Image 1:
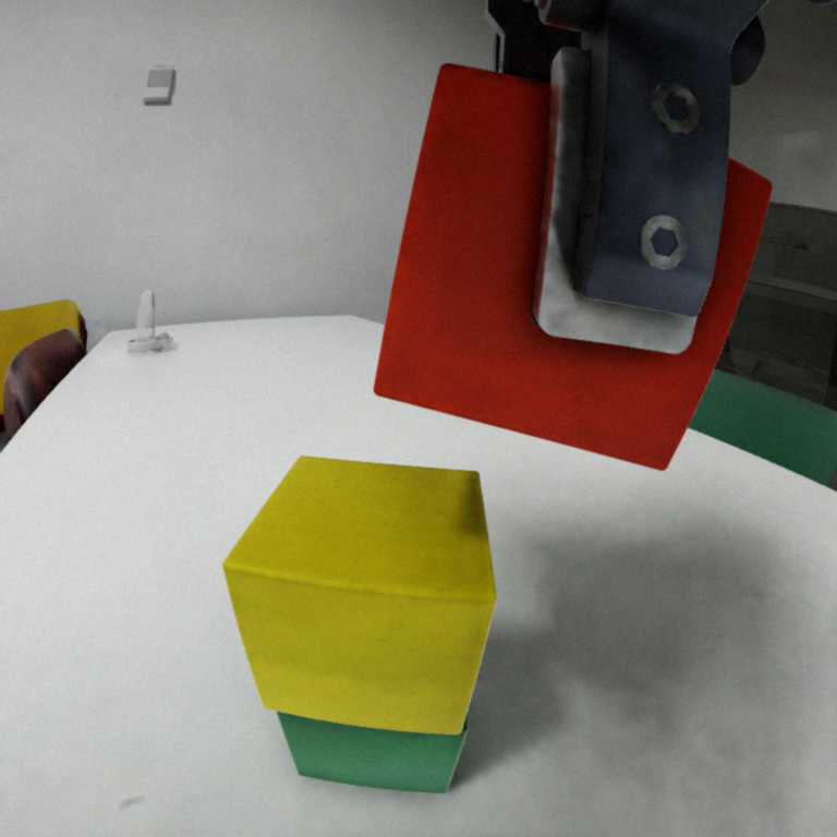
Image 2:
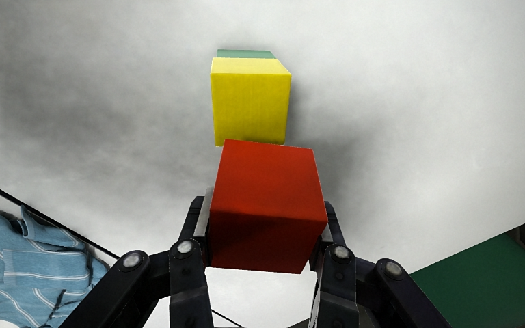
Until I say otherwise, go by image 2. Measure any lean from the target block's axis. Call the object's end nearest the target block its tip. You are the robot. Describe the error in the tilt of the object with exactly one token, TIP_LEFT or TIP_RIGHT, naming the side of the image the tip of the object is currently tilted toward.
TIP_RIGHT
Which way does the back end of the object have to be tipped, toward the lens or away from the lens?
Toward the lens
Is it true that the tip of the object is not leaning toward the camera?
No
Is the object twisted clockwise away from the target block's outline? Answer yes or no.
Yes
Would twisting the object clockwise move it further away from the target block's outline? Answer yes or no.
Yes
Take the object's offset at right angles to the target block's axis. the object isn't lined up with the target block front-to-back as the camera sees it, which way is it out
back, away from the camera
